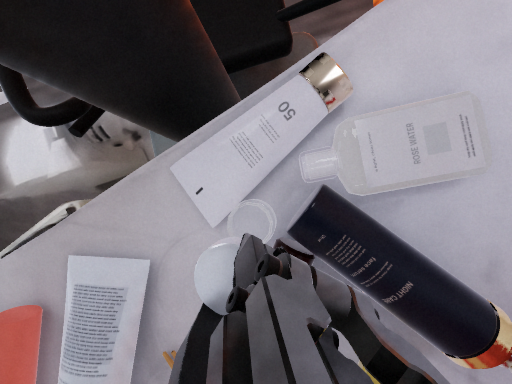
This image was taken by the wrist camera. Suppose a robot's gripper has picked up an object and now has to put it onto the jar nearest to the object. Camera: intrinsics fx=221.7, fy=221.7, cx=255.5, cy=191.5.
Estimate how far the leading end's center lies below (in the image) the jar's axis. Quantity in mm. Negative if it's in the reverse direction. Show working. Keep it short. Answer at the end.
Leading end at [235, 270], jar at [248, 225]
Gap along the axis ≈ 36.5 mm
Pushed straight on, it lands at [248, 251]
Its miss has a component of 26.2 px toward the bottom of the picture
Scale that way ≈ 1.46 px/mm
Offset = 26.2 / 1.46 = 17.9 mm
So: 17.9
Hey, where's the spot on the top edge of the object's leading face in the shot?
[235, 236]
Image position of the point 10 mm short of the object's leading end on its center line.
[229, 278]
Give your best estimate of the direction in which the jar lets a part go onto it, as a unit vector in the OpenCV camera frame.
[0.15, 0.00, 0.99]
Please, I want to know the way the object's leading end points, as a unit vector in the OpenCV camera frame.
[0.18, -0.04, 0.98]
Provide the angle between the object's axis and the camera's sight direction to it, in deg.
27
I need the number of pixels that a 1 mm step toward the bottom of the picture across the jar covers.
1.5
